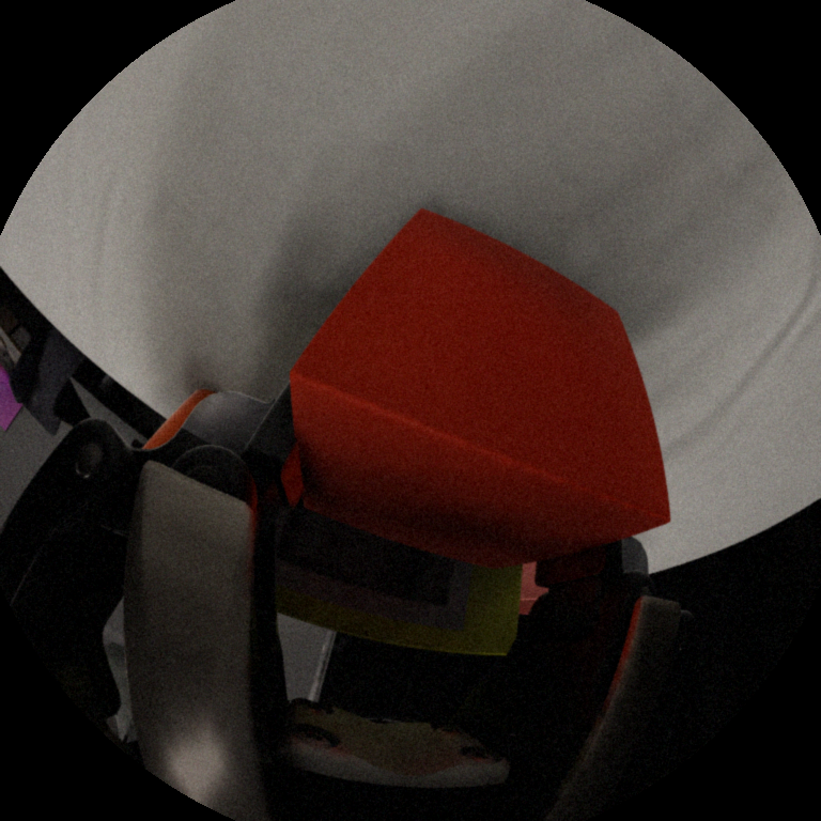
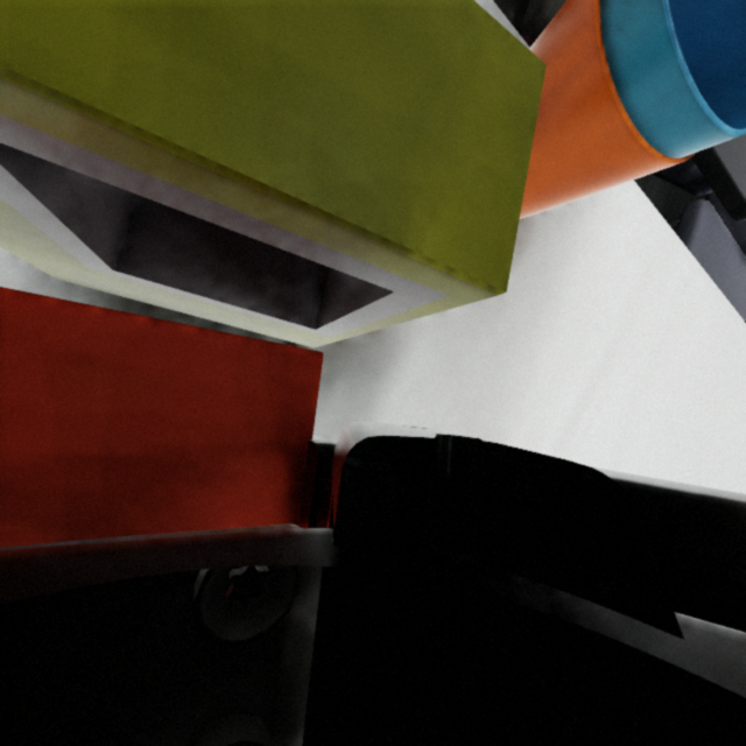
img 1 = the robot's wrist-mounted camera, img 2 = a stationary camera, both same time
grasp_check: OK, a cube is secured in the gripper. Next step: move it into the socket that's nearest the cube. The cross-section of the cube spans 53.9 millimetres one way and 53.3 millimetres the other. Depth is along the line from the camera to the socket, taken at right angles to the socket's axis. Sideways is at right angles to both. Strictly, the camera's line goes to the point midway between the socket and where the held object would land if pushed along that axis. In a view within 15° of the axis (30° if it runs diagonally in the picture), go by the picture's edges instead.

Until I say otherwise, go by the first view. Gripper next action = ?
Tilt the cube's back end 5° right and 4° up in the image, pivoting on its leading end. Roll it 2° counterclockwise, as seen from its back end. Move the cube 9.0 mm left and 10.1 mm down in the image. Then guide it straight in.
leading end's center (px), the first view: (428, 456)
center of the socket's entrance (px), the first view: (381, 502)
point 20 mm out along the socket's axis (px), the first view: (403, 478)
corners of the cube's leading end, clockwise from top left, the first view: (372, 359), (513, 418), (494, 569), (303, 507)
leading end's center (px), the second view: (179, 346)
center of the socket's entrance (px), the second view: (226, 279)
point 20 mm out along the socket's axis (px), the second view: (203, 368)
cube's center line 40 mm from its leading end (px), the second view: (143, 524)
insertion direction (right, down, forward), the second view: [0.21, -0.97, 0.10]
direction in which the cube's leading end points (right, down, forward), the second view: [0.11, -0.98, 0.15]
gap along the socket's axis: 16.0 mm
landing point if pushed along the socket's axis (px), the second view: (196, 282)
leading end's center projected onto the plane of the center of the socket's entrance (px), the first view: (408, 477)
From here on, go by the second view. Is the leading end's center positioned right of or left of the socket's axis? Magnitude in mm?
left, 5.7 mm
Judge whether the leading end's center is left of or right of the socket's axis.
left
